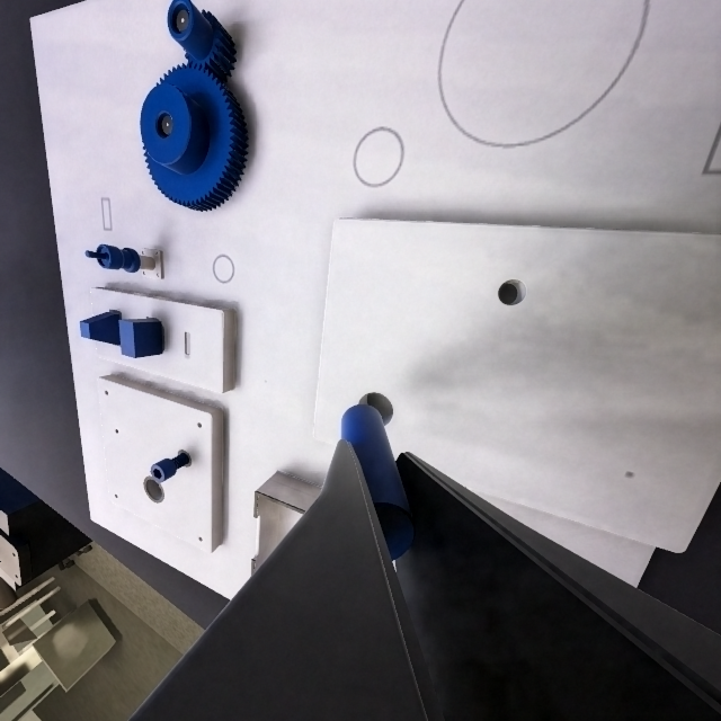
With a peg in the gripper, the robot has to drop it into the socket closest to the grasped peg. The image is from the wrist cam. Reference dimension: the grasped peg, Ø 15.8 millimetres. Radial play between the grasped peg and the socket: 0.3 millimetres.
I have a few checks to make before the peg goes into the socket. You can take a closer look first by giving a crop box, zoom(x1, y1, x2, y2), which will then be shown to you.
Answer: zoom(250, 320, 460, 530)
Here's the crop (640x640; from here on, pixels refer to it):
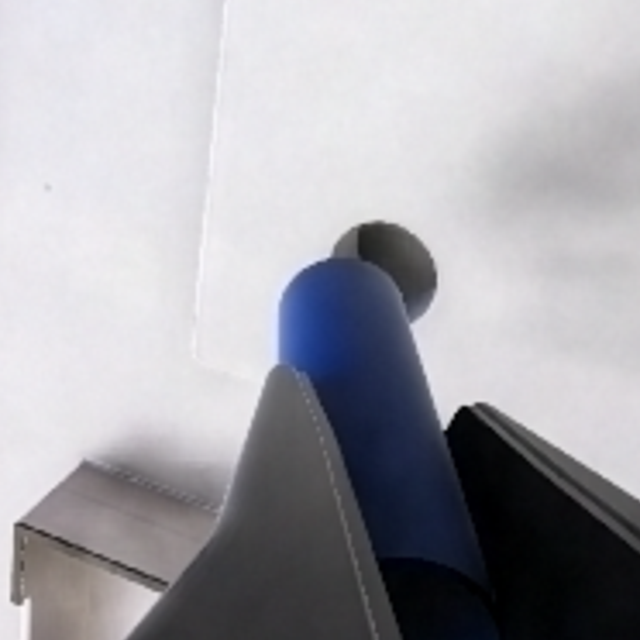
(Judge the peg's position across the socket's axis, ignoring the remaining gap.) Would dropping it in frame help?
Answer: Yes
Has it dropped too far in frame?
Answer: No
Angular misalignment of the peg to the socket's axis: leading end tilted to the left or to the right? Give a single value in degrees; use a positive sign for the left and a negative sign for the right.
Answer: 23
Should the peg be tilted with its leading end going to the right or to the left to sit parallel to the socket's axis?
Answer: Right
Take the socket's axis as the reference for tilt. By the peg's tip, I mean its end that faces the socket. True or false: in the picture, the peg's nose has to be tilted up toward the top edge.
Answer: False
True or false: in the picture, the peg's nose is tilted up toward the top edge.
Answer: True
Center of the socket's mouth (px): x=382, y=275
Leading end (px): x=340, y=313
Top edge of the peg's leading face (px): x=340, y=255
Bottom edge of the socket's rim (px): x=381, y=327
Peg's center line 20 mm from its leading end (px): x=354, y=407
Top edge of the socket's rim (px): x=382, y=222
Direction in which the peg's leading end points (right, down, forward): [-0.07, -0.25, 0.97]
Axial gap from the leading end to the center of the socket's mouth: 22.4 mm
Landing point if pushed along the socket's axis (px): x=388, y=255
